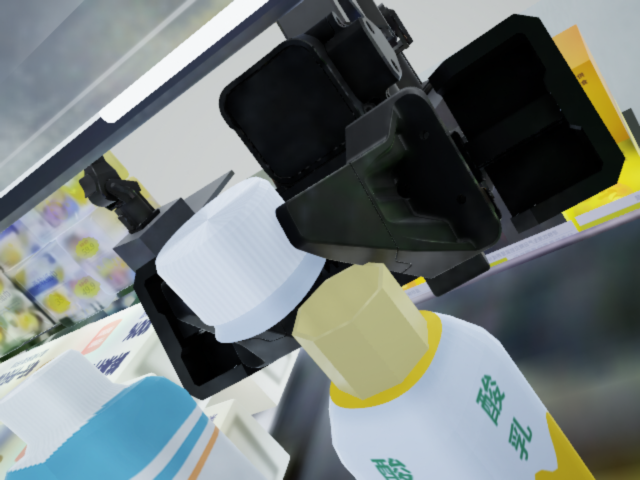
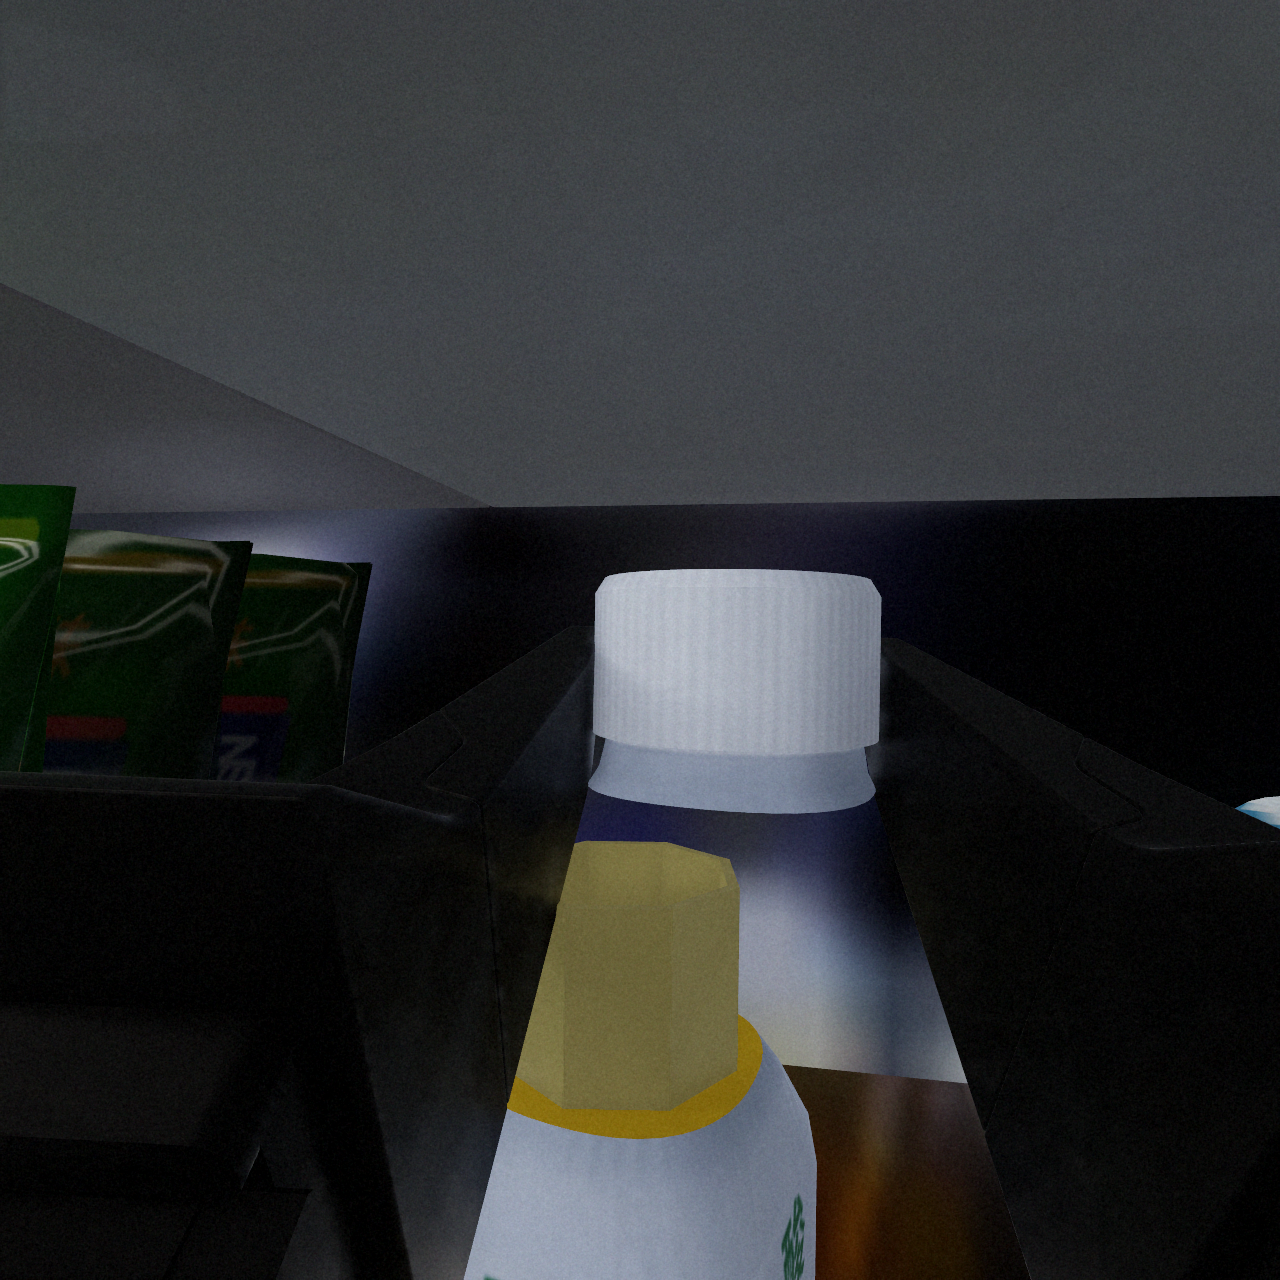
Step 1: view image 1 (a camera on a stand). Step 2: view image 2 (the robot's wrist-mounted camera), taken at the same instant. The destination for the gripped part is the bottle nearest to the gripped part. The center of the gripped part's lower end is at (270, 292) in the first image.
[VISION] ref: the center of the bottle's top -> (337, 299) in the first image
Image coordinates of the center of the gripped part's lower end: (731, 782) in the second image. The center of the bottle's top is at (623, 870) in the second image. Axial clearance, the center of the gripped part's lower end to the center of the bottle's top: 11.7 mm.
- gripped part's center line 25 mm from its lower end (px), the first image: (211, 223)
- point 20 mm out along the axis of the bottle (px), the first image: (293, 244)
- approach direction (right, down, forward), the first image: [0.58, 0.74, 0.33]
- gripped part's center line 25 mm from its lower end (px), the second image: (735, 591)
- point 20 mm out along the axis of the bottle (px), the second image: (625, 717)
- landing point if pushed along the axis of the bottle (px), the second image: (730, 870)
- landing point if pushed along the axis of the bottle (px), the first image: (296, 322)

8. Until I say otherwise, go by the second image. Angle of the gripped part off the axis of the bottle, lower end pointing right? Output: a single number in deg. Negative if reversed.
0

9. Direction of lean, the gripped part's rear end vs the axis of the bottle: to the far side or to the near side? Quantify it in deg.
far side, 1°

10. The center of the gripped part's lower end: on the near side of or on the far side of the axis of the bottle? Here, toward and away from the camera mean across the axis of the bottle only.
far side

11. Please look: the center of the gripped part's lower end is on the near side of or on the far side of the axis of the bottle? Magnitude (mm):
far side, 1.1 mm
